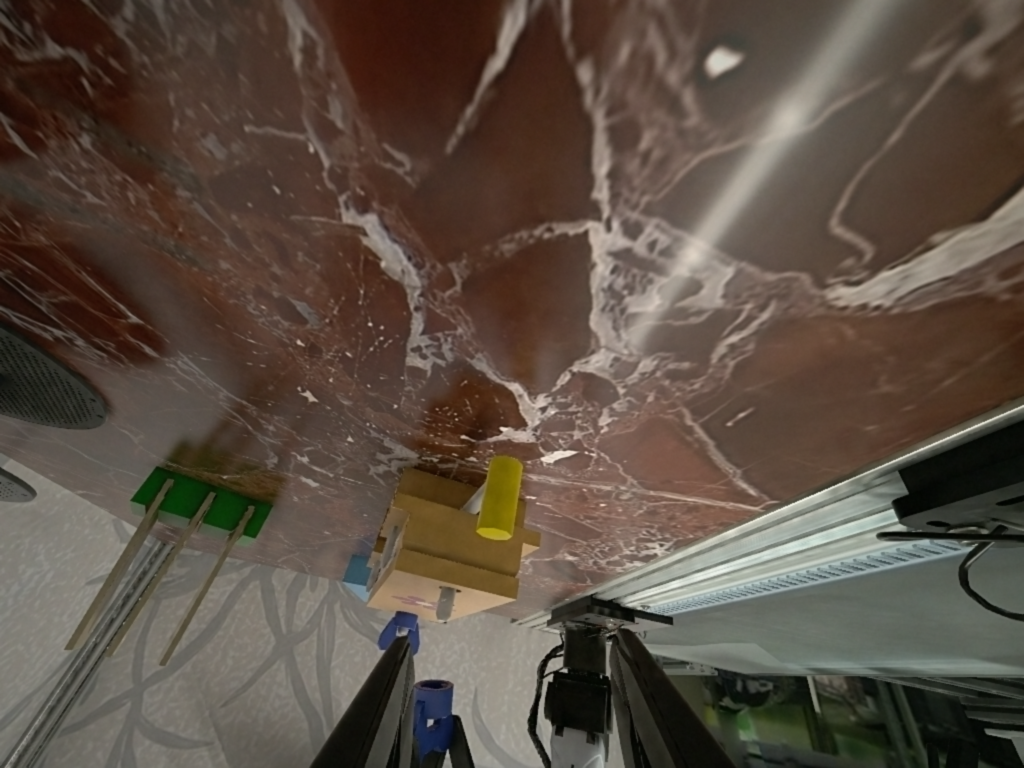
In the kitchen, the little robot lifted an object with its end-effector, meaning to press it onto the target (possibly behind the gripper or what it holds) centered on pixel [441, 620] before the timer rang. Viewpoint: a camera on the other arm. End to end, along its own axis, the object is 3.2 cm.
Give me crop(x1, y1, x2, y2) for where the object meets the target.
crop(380, 560, 570, 750)
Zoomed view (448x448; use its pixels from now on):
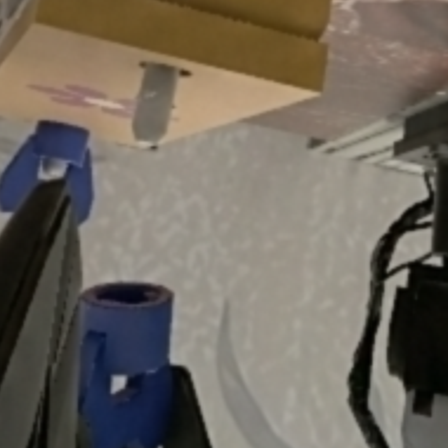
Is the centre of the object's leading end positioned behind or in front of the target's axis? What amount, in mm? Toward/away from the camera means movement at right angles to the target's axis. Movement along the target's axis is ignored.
Unclear from this view: somewhere between 14.0 mm in front and 7.0 mm behind. A closer look or another angle would help.
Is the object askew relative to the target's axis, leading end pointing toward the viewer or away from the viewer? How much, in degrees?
13° toward
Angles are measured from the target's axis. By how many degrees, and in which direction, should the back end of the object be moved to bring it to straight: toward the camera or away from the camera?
13°, toward the camera
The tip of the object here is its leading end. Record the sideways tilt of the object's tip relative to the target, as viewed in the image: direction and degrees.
Left, 8°
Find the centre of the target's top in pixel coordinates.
(146, 143)
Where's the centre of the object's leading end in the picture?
(128, 292)
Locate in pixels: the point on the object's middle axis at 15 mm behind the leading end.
(120, 374)
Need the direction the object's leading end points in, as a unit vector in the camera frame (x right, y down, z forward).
[0.04, -0.91, 0.41]
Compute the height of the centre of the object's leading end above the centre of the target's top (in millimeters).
29.8
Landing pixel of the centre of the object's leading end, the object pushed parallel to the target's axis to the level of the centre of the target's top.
(160, 145)
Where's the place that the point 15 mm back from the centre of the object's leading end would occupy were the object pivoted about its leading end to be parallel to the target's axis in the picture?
(109, 377)
